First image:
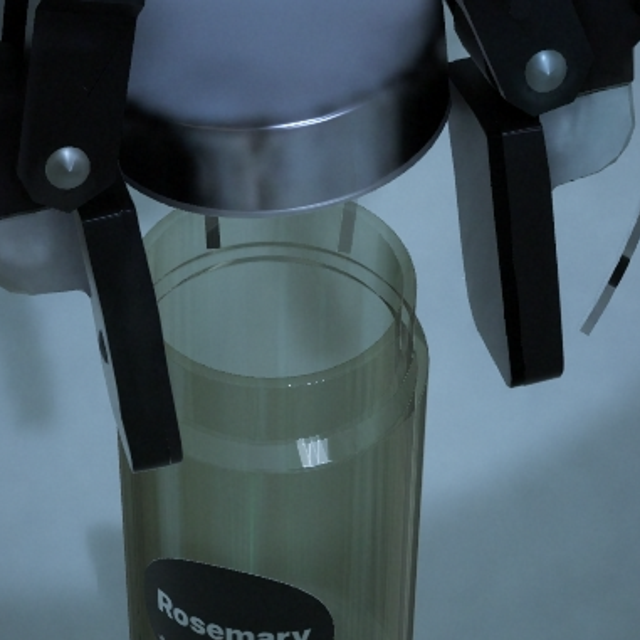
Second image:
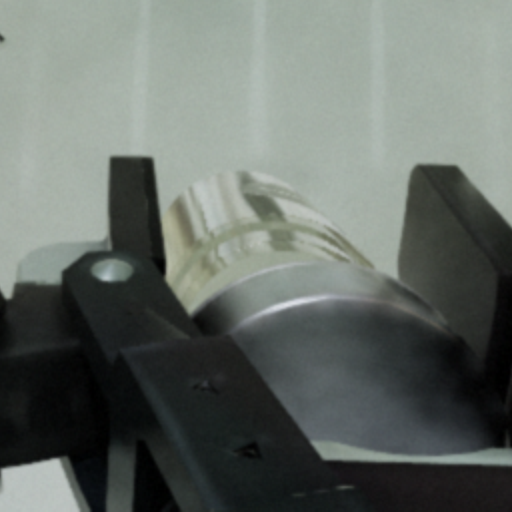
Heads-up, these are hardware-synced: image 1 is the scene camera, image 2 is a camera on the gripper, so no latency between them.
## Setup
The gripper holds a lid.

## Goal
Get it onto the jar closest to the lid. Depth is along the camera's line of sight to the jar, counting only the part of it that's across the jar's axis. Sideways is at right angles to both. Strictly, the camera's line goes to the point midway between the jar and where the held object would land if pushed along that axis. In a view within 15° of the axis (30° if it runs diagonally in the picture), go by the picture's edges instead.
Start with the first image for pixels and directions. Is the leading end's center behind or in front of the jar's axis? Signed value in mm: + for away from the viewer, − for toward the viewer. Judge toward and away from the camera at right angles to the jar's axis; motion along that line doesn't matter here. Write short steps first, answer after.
The first image: leading end at (273, 108), jar at (271, 280)
The second image: leading end at (310, 415), jar at (283, 355)
Let g be the gap along the axis, d the offset away from the first image's camera, and s the offset to the right in the first image
s ≈ 0.3 mm
In the first image it looks 21.5 mm out along the axis: 0.72 g + 0.7 d = 21.5
In the second image it looks 0.1 mm across the axis (right is positive): -0.61 d - 0.79 s = 0.1
Solving: g = 30.4 mm, d = -0.6 mm
Answer: -0.6
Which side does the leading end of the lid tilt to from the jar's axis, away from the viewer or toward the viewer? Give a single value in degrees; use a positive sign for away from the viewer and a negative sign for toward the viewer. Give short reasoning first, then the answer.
If it were straight, the lid would be seen about 49° from end-on
It's seen about 54° from end-on
Its tail end leans 54 - 49 = 5° away from the viewer, so its leading end points toward the viewer
Answer: -5
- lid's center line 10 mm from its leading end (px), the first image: (264, 42)
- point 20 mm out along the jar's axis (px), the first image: (271, 168)
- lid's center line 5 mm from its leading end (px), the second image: (318, 431)
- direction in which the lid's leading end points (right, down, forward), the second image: [-0.01, -0.16, 0.99]
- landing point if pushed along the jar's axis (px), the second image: (282, 351)
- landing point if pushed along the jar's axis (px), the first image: (273, 283)
